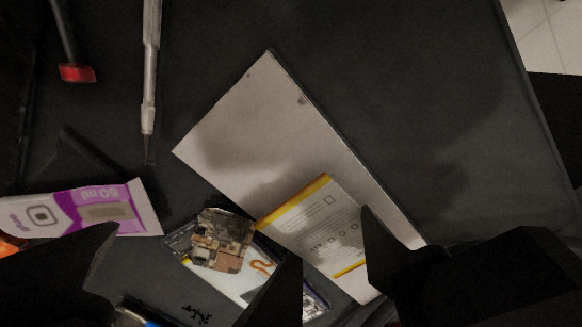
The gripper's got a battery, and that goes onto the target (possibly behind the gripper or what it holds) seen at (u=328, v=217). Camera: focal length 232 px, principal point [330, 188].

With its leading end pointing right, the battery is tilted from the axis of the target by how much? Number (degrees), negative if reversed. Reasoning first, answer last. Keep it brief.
Leading end at [330, 233]
10 mm back along its center line: [331, 244]
If it were straight, that would be at [331, 242]
The difference has a component of 0.4 px right
At about 1.44 px/mm, that's 0.4 / 1.44 = 0.3 mm
Its back end leans asin(0.3 / 10) = 2° that way, so its leading end points left
Final answer: -2
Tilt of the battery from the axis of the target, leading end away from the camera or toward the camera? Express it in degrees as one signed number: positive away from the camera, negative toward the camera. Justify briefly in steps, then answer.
Leading end at [330, 233]
10 mm back along its center line: [331, 244]
If it were straight, that would be at [331, 242]
The difference has a component of 1.5 px away from the camera
At about 1.08 px/mm, that's 1.5 / 1.08 = 1.4 mm
Its back end leans asin(1.4 / 10) = 8° that way, so its leading end points toward the camera
Final answer: -8
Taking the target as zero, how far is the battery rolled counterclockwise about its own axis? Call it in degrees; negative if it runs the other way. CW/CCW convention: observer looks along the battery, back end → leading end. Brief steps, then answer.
Across its leading end, its midline runs from [299, 252] to [367, 211]
Matched to the target, that would run from [298, 252] to [367, 211]
So it's rolled about 1° counterclockwise
Final answer: +1
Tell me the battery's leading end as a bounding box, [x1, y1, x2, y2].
[253, 170, 398, 275]
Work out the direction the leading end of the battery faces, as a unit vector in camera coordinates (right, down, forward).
[-0.06, -0.61, 0.79]
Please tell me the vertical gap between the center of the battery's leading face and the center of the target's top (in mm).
20.2
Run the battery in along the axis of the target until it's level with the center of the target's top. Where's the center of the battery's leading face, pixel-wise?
[330, 216]
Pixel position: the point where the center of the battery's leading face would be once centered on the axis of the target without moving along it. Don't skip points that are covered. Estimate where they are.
[329, 233]
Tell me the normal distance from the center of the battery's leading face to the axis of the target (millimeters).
1.1
